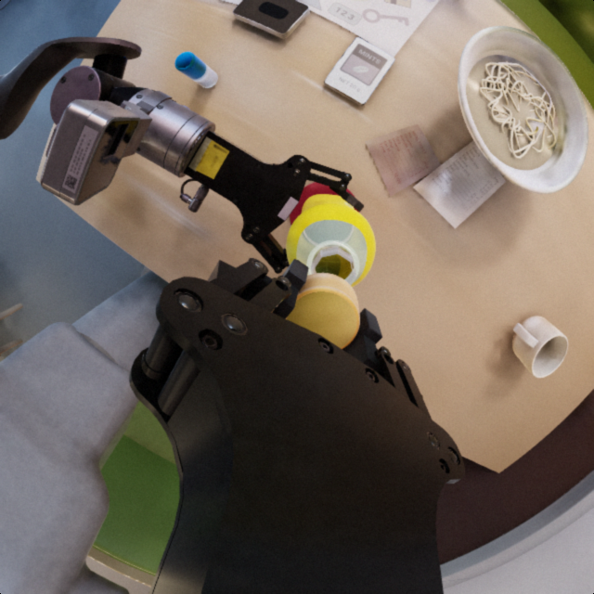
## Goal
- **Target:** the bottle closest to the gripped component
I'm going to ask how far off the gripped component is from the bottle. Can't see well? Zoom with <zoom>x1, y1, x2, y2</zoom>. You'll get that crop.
<zoom>280, 230, 410, 360</zoom>
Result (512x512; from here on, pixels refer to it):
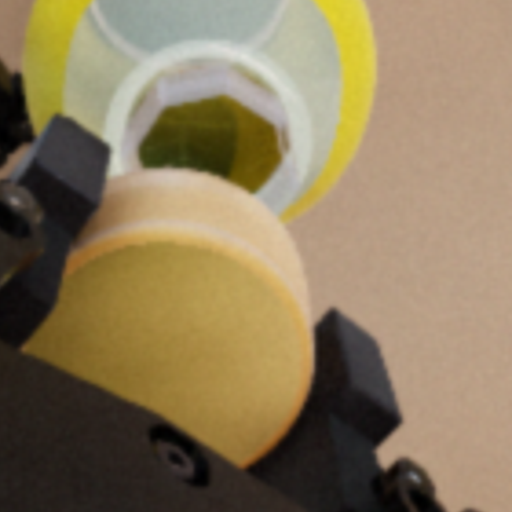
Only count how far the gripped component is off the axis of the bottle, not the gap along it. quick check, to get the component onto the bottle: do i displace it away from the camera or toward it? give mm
toward the camera, 2 mm
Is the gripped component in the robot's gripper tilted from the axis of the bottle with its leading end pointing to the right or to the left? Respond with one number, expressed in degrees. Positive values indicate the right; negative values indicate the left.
1
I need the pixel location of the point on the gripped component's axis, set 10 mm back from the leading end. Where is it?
(164, 340)
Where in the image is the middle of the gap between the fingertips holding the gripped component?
(172, 304)
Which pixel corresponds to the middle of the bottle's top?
(210, 172)
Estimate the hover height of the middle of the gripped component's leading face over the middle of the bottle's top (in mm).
37 mm
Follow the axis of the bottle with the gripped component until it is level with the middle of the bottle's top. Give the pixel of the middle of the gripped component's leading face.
(166, 189)
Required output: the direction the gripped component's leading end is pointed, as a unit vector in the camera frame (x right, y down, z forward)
[0.09, -0.40, 0.91]
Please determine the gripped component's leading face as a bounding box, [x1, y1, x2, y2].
[26, 166, 305, 418]
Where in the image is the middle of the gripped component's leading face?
(165, 299)
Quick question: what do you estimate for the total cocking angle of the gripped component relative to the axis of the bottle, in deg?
1°
